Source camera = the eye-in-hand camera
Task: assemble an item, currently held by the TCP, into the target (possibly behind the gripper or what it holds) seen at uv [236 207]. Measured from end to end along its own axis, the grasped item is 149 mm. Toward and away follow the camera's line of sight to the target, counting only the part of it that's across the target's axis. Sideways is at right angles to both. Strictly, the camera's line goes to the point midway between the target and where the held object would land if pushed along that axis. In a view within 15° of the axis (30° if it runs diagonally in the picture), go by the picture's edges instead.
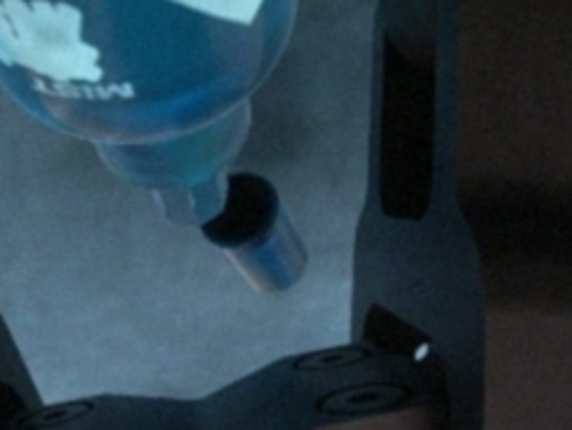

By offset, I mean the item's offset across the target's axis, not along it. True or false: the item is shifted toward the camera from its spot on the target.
True

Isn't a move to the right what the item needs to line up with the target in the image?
Yes

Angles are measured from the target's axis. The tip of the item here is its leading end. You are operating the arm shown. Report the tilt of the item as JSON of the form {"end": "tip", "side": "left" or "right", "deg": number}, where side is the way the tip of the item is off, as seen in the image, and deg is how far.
{"end": "tip", "side": "left", "deg": 11}

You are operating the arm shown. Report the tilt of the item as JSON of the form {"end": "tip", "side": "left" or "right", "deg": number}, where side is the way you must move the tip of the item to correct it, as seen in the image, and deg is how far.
{"end": "tip", "side": "right", "deg": 11}

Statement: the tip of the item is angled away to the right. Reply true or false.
false

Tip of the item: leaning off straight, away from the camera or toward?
Away

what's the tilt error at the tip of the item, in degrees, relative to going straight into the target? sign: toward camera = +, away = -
-10°
